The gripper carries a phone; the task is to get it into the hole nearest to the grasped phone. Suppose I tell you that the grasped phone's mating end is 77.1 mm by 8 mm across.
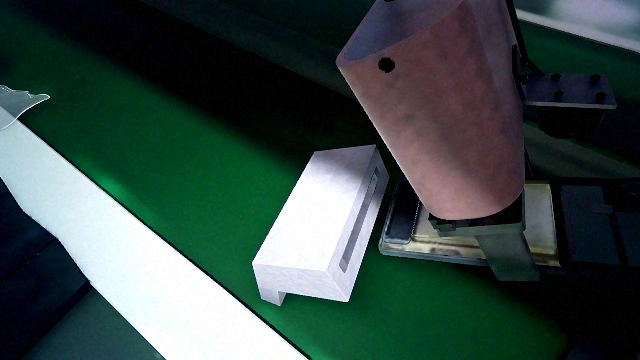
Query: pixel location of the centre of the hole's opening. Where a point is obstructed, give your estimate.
(362, 214)
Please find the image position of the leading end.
(388, 212)
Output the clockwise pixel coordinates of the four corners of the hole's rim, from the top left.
(374, 172), (378, 180), (347, 265), (342, 257)
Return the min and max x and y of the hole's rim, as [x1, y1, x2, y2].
[342, 172, 378, 265]
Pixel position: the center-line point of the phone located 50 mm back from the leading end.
(455, 216)
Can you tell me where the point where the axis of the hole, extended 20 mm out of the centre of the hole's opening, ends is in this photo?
(388, 214)
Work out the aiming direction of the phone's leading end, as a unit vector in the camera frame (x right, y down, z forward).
[-0.88, -0.01, 0.47]
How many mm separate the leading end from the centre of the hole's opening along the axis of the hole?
4 mm
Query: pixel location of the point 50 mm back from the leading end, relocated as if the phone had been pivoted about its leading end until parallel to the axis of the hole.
(454, 212)
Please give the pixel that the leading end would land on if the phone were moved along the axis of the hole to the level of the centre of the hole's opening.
(384, 212)
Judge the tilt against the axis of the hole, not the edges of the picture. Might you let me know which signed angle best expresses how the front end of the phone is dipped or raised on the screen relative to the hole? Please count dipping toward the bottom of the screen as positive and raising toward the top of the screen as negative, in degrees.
-3°
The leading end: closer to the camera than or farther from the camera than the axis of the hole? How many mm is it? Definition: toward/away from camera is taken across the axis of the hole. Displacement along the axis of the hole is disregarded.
Farther, 41 mm
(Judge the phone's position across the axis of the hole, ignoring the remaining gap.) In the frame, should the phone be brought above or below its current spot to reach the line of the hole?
Below
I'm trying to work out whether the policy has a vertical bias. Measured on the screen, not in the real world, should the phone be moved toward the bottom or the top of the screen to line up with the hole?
Bottom
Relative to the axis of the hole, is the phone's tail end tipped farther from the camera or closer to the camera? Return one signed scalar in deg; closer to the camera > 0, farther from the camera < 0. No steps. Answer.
-5
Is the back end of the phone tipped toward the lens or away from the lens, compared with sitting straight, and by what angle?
Away from the lens, 5°
